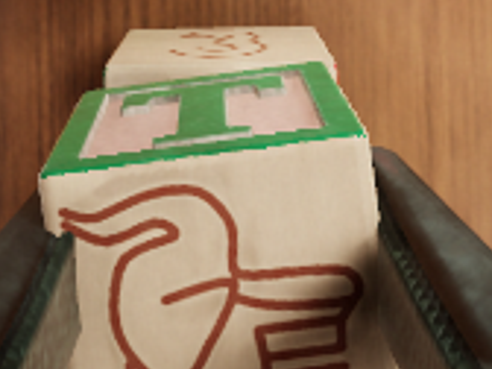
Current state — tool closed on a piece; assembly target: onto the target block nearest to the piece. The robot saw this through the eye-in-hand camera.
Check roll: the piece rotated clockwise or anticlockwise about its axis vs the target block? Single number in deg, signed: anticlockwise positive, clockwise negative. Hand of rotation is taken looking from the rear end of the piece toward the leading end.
6.3

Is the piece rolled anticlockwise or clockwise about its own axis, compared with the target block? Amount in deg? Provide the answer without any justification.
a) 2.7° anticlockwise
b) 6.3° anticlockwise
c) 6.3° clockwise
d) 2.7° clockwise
b

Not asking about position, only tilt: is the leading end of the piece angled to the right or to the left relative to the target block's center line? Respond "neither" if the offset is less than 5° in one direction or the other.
neither

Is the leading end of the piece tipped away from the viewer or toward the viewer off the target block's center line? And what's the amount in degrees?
1.0° toward

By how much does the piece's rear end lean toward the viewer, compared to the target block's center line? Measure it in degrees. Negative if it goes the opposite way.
-1.0

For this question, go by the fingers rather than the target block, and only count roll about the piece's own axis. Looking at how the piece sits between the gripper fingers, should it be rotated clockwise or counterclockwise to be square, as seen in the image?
Clockwise

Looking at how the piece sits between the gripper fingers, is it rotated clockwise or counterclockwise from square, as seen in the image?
Counterclockwise

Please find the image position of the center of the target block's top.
(222, 181)

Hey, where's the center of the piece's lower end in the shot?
(219, 196)

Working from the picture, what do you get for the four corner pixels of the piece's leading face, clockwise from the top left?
(81, 90), (324, 58), (357, 303), (115, 334)

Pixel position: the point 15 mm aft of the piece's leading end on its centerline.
(221, 250)

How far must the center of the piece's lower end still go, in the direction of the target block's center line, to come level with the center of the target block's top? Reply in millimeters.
6 mm

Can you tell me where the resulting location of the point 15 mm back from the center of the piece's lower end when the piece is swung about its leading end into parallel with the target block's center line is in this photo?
(218, 247)

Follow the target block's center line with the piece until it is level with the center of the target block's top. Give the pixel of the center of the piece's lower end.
(219, 180)
